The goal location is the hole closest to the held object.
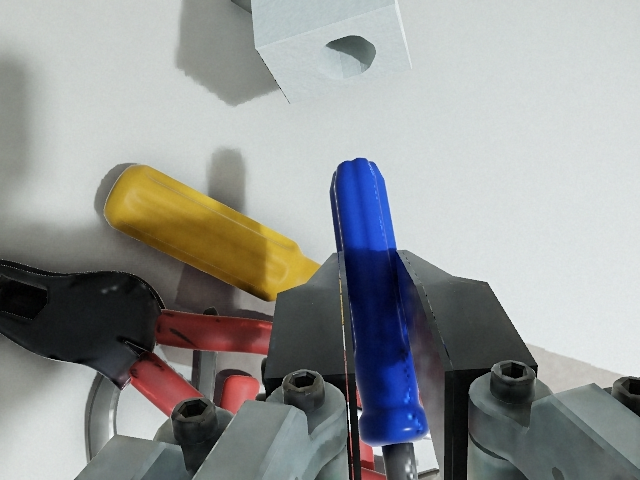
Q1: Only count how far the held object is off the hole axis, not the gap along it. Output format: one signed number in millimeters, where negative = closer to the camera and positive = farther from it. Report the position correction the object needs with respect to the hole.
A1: 2.1
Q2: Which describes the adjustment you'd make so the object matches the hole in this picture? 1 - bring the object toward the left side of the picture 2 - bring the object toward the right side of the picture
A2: 2
